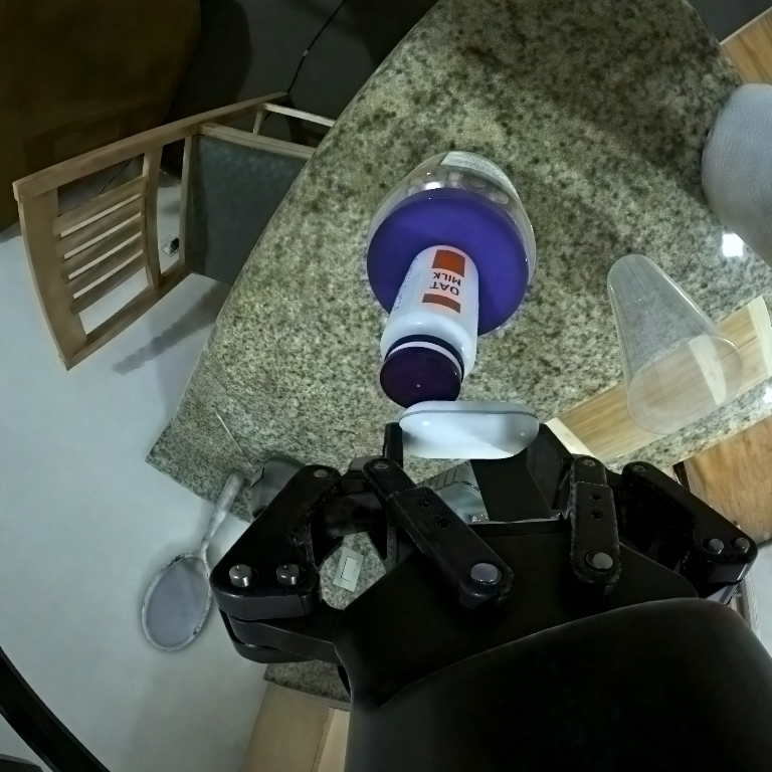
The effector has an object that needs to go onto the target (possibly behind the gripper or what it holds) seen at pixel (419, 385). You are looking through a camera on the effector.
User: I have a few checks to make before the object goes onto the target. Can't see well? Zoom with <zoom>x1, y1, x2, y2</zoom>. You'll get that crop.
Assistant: <zoom>300, 200, 600, 500</zoom>
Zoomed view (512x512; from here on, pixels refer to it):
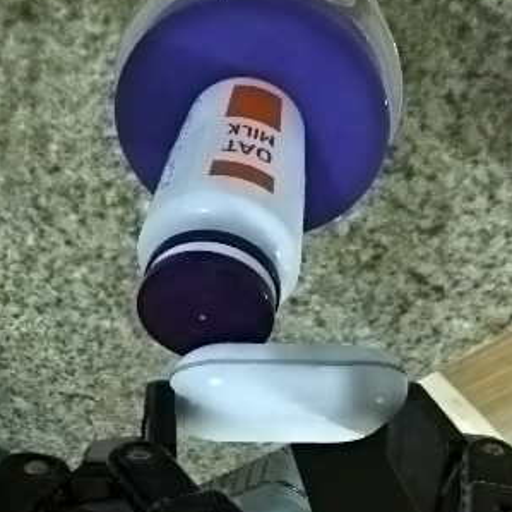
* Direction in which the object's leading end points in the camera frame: [0.04, -0.93, 0.37]
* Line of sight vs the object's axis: 72.1 degrees
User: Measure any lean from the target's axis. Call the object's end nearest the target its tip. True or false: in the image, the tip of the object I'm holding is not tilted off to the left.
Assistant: False
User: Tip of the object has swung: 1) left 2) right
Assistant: 1
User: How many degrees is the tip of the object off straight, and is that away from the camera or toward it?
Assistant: 23.2°, toward the camera
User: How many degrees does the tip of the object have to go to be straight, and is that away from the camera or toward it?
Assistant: 23.2°, away from the camera
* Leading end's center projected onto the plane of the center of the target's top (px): [288, 328]
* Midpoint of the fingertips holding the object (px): [282, 408]
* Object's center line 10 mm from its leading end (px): [285, 399]
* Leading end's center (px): [284, 362]
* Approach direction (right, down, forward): [0.22, -0.69, 0.69]
